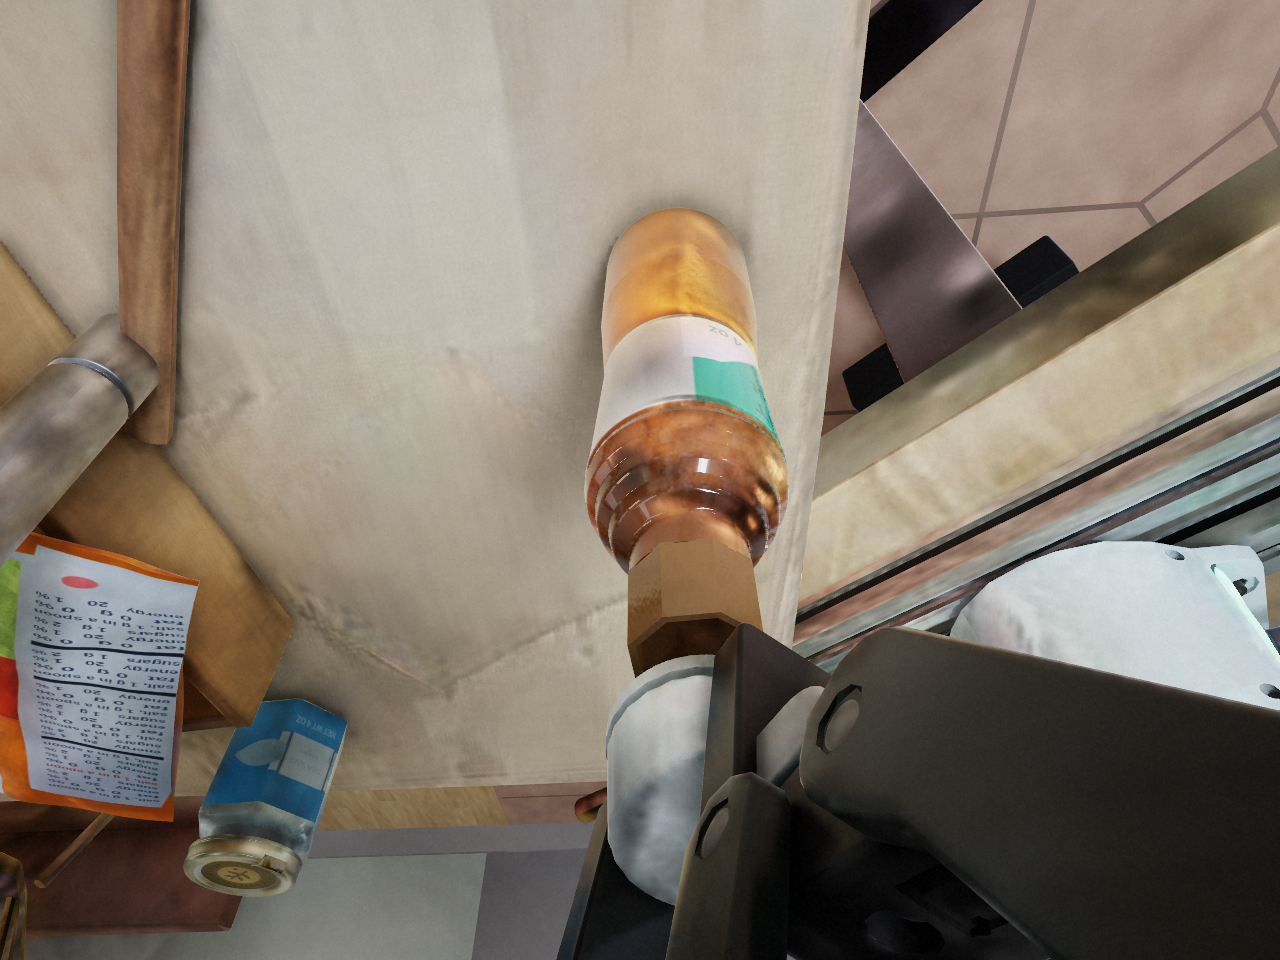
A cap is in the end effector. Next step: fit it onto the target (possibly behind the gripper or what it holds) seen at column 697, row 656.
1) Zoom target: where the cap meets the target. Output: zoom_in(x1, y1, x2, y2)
zoom_in(550, 520, 850, 820)
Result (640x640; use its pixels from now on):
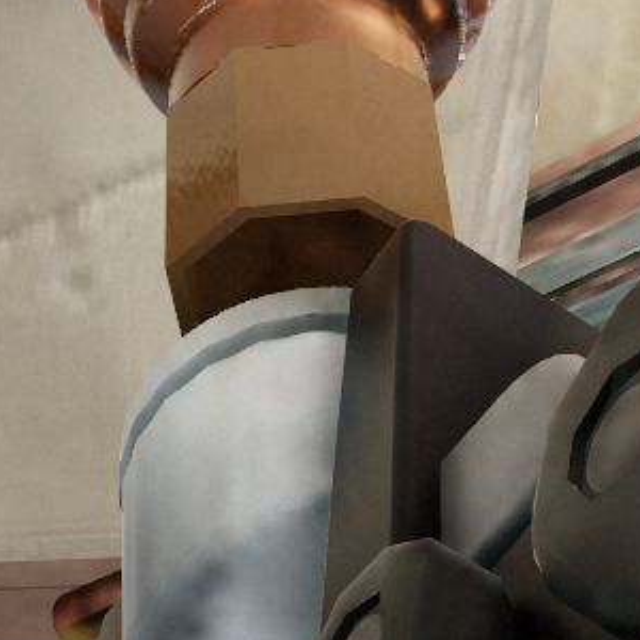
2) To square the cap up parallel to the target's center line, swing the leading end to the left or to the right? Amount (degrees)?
Right, 2°
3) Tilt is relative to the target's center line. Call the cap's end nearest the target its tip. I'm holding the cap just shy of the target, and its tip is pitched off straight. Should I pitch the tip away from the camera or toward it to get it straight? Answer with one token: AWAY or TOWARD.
TOWARD
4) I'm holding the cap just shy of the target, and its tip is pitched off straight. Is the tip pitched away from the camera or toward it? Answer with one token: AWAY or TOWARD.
AWAY
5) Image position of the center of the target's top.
(313, 291)
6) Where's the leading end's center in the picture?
(324, 457)
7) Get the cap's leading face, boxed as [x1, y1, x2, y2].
[121, 285, 528, 615]
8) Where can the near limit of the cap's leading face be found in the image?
(308, 285)
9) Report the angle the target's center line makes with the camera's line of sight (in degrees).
55°
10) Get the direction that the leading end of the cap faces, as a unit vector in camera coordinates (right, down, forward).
[0.00, -0.36, 0.93]
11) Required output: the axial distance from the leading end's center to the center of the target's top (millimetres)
14 mm
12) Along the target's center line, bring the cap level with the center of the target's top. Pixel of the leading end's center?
(312, 291)
